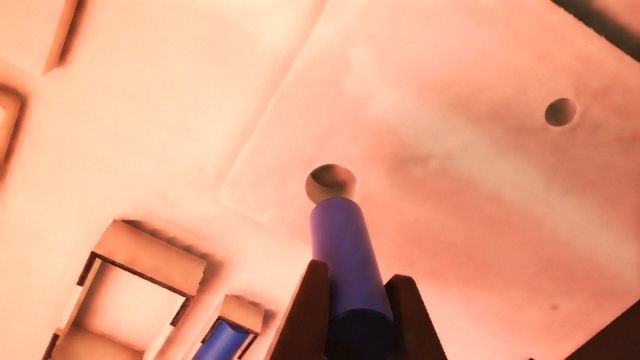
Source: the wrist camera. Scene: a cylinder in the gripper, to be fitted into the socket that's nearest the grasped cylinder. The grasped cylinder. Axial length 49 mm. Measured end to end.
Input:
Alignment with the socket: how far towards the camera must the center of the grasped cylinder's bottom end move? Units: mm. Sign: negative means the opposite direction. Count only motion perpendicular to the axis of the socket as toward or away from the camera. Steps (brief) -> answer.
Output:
Leading end at (336, 220), socket at (331, 187)
Gap along the axis ≈ 23.8 mm
Pushed straight in, it lands at (337, 179)
Its miss has a component of 8.4 px nearer to the camera
Scale that way ≈ 2.64 px/mm
Offset = 8.4 / 2.64 = 3.2 mm
So: -3.2

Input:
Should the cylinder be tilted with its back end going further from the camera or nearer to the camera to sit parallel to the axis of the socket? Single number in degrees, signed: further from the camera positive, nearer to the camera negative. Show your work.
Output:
Leading end at (336, 220)
30 mm back along its center line: (348, 283)
If it were straight, that would be at (334, 293)
The difference has a component of 9.2 px nearer to the camera
At about 3.27 px/mm, that's 9.2 / 3.27 = 2.8 mm
Its back end leans asin(2.8 / 30) = 5° that way, so its leading end points further from the camera
So: 5
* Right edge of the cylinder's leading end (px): (363, 220)
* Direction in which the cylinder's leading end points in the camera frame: [-0.06, -0.42, 0.91]
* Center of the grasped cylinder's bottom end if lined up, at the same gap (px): (329, 229)
